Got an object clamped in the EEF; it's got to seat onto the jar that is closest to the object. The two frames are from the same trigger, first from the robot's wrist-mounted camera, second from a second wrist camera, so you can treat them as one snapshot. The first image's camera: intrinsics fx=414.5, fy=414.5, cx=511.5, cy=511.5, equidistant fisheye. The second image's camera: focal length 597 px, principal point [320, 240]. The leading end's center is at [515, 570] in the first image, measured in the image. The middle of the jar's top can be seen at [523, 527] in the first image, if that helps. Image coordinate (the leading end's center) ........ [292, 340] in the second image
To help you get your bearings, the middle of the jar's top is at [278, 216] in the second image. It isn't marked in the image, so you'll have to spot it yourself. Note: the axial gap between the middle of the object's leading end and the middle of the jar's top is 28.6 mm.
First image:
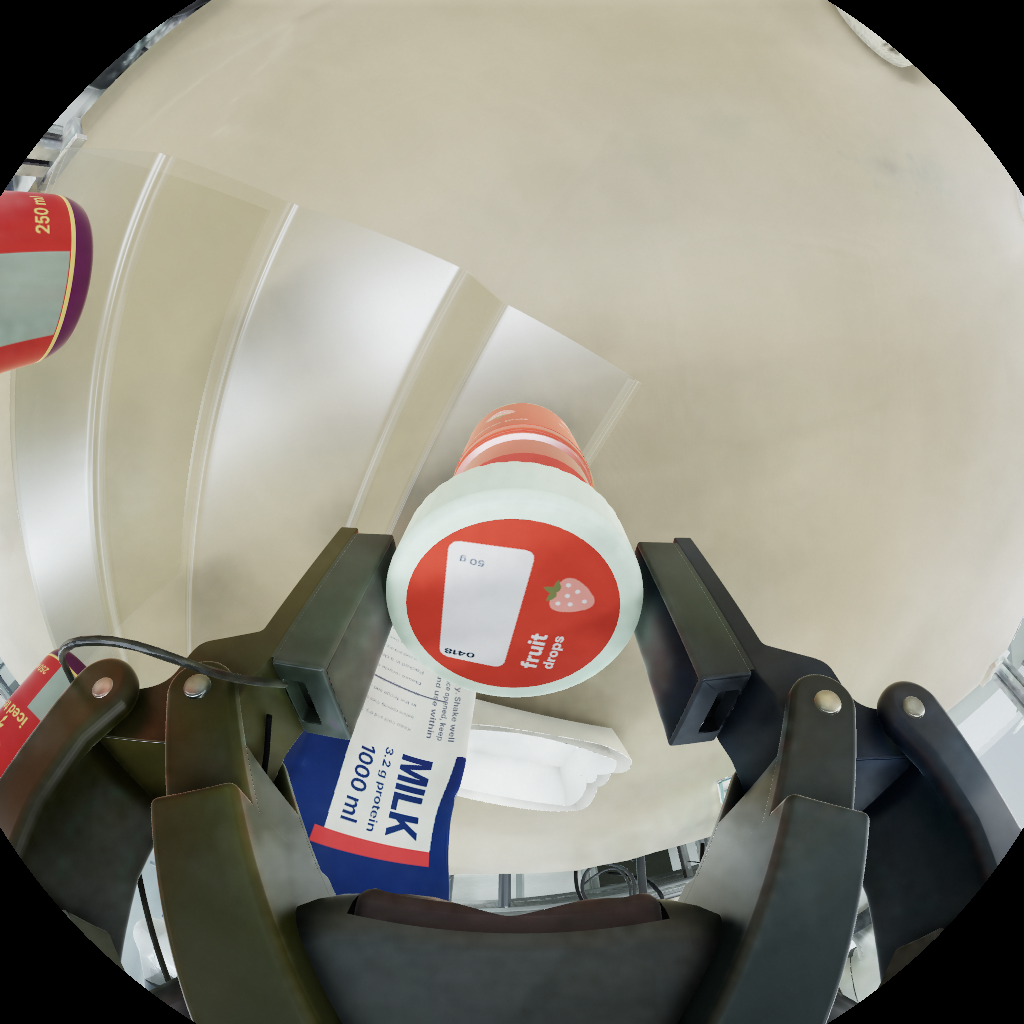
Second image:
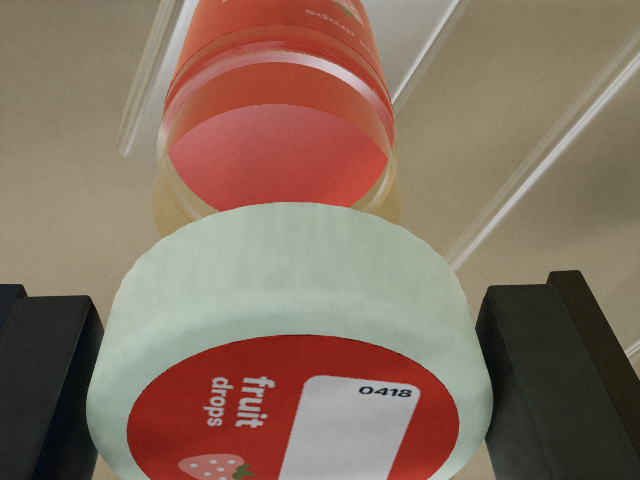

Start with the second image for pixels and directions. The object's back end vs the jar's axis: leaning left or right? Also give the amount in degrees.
right, 0.8°
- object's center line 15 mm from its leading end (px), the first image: [514, 608]
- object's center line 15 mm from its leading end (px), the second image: [293, 424]
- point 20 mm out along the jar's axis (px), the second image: [275, 290]
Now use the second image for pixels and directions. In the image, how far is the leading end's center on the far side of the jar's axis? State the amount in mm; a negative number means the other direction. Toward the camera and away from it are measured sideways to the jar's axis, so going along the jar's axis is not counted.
+2.4
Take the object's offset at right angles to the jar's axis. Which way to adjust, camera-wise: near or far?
Near.
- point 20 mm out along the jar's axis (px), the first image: [525, 561]
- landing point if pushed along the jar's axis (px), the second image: [293, 226]
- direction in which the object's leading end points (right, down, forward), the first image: [0.02, -0.42, 0.91]
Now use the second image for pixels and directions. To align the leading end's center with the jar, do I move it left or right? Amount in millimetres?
left, 2.9 mm
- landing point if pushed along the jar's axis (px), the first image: [514, 520]
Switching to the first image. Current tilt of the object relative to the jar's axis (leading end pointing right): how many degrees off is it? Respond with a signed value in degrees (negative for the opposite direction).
+0.8
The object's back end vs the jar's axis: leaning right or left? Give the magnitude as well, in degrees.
left, 0.8°
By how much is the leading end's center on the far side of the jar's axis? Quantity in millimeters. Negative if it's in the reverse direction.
-2.7
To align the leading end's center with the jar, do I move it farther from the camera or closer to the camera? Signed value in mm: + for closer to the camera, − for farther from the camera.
-2.7
